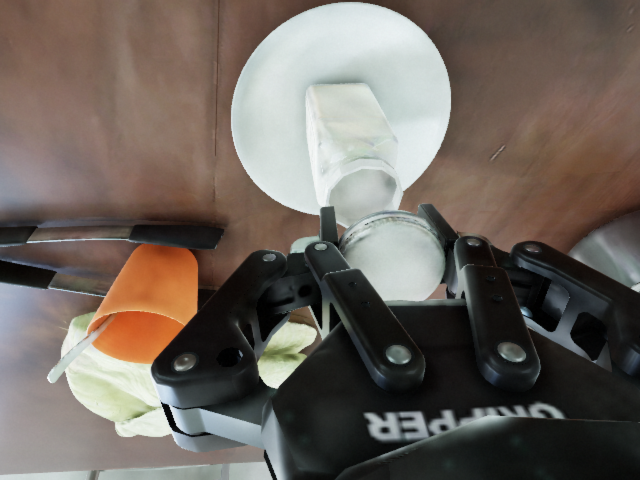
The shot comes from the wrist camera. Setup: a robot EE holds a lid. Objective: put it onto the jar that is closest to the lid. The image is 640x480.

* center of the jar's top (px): (364, 200)
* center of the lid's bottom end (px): (387, 258)
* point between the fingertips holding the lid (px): (373, 220)
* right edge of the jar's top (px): (402, 187)
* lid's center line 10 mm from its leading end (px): (391, 271)
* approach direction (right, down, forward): [-0.10, -0.69, 0.72]
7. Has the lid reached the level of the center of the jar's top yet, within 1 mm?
no
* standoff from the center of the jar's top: 37.4 mm
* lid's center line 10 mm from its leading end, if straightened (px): (393, 276)
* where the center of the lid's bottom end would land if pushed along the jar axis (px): (368, 203)
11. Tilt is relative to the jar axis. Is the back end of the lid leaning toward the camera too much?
Yes
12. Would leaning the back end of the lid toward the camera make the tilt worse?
Yes
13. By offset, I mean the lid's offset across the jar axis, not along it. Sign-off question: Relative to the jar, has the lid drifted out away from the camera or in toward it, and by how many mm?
Out away from the camera, 3.0 mm
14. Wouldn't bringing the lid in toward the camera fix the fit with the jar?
Yes
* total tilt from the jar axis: 16 deg
